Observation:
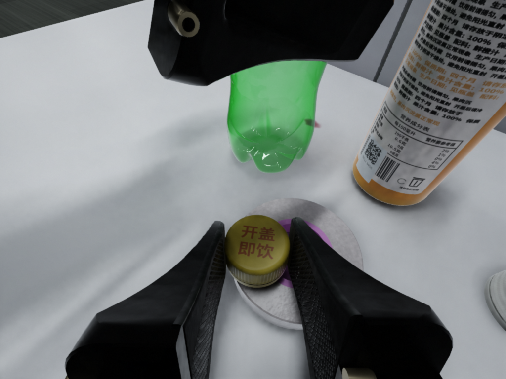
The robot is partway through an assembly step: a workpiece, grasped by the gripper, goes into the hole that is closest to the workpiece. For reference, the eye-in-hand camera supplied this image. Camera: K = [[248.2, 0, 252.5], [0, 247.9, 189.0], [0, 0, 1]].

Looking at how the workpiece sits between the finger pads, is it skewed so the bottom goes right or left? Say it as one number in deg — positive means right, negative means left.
1
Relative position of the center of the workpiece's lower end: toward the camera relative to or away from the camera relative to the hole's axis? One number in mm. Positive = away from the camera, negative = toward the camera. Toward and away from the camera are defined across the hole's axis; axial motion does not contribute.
-10
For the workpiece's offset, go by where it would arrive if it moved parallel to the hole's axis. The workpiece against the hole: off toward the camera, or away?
toward the camera
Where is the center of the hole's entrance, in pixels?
(296,250)
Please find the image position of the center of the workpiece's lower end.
(256,256)
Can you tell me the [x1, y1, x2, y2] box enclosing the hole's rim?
[265, 223, 327, 282]
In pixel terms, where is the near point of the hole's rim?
(290,281)
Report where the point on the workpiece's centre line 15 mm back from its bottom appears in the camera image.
(257,243)
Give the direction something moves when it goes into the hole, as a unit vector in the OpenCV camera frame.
[-0.02, 0.61, 0.79]
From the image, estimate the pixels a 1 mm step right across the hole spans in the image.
1.9
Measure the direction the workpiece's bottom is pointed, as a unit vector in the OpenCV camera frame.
[-0.01, 0.62, 0.78]
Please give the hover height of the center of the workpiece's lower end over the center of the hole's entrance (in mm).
4 mm
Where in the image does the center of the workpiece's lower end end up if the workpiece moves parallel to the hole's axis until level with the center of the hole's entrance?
(256,259)
